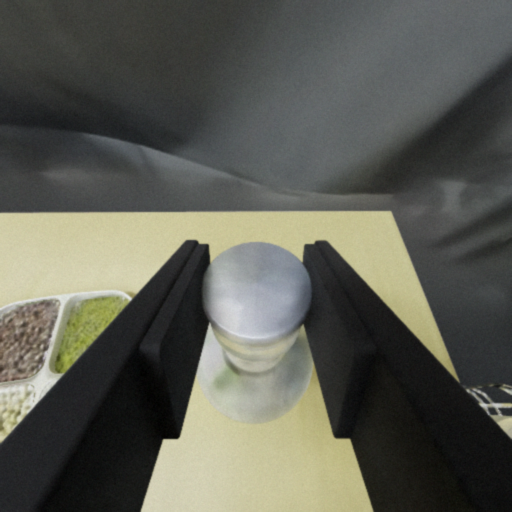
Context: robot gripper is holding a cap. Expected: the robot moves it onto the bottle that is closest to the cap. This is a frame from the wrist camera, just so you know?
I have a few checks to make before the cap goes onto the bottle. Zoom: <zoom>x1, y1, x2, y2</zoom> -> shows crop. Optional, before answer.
<zoom>170, 250, 320, 400</zoom>
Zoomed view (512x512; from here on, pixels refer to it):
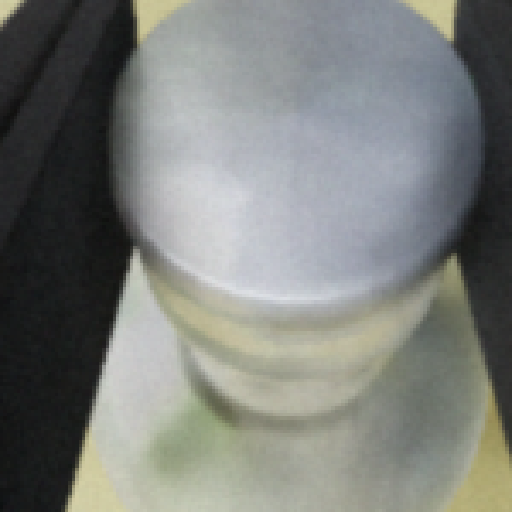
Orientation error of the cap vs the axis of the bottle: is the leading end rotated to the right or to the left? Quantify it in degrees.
Right, 1 deg
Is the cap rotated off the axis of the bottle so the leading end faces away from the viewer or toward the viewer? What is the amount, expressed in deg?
Toward, 4 deg
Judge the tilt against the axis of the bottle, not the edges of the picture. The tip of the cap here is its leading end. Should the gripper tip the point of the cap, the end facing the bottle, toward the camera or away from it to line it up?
Away from it
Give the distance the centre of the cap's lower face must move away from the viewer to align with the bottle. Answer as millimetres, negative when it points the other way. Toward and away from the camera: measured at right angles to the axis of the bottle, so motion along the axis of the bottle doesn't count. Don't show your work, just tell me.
-0.3
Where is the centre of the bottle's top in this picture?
(295, 244)
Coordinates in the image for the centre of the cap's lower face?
(294, 227)
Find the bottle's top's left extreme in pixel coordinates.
(160, 234)
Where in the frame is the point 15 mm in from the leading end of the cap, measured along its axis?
(295, 157)
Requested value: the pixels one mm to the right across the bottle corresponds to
9.9
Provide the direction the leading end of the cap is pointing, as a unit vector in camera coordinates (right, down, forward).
[-0.01, 0.58, 0.81]
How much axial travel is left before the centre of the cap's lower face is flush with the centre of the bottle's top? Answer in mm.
4.5 mm
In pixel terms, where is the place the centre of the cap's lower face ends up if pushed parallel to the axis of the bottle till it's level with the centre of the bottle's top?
(293, 241)
